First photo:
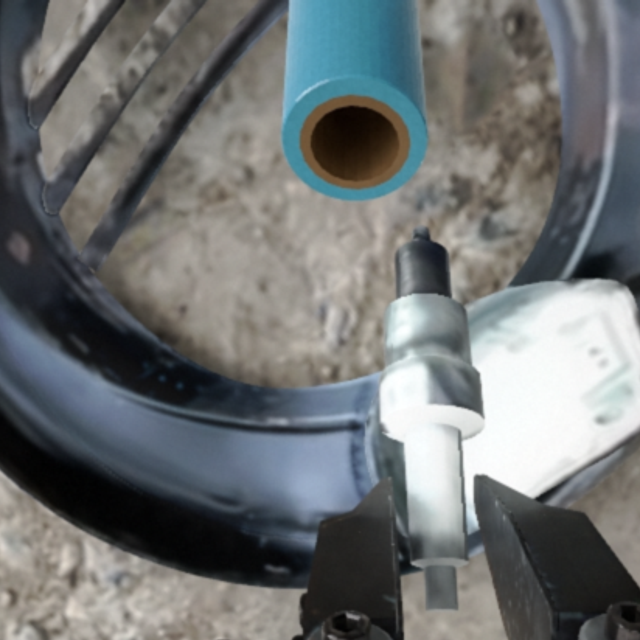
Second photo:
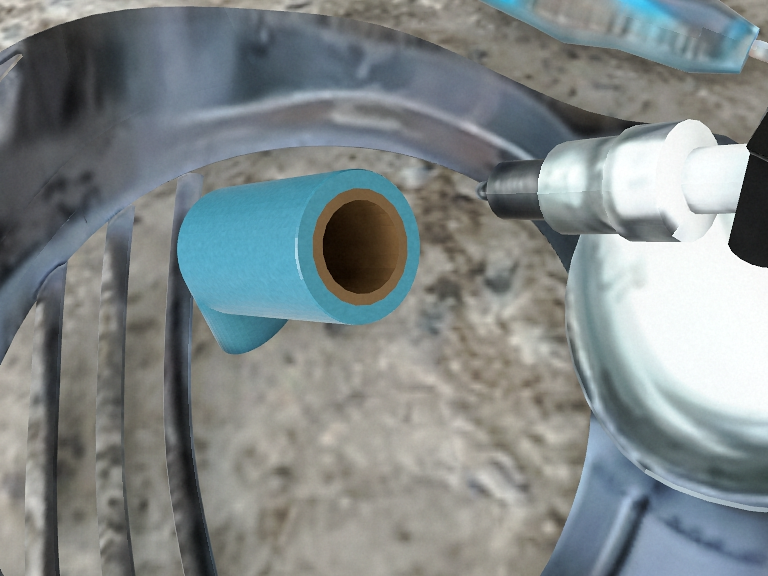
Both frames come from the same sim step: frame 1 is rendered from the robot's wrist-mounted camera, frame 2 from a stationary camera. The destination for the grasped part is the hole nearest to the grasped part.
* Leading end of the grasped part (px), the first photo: [420, 231]
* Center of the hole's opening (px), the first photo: [354, 145]
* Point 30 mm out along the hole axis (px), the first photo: [355, 237]
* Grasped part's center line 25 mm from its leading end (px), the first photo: [426, 323]
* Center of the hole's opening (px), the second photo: [362, 247]
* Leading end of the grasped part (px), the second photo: [481, 191]
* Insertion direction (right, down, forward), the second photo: [-0.63, -0.02, 0.78]
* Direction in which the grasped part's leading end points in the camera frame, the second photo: [-0.65, -0.05, 0.76]
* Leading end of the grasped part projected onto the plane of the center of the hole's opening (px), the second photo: [393, 199]
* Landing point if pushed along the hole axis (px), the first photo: [414, 139]

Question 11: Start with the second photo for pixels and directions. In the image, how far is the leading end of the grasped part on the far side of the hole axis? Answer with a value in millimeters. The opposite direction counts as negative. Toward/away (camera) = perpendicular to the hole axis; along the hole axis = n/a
10.7

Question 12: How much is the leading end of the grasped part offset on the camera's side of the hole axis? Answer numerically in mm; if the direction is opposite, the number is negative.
-10.7

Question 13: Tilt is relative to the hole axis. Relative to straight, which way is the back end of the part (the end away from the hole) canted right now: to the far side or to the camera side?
Far side

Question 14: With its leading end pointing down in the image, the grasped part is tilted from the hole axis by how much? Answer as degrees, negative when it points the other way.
-2

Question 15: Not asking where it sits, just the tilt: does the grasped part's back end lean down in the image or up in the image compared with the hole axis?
Down

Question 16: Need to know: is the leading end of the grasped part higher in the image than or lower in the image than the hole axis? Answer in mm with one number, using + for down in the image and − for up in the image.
-11.0

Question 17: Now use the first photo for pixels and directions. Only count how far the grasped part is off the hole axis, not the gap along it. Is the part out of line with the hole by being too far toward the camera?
Yes

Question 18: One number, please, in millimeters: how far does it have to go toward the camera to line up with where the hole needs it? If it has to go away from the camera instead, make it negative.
-0.9 mm
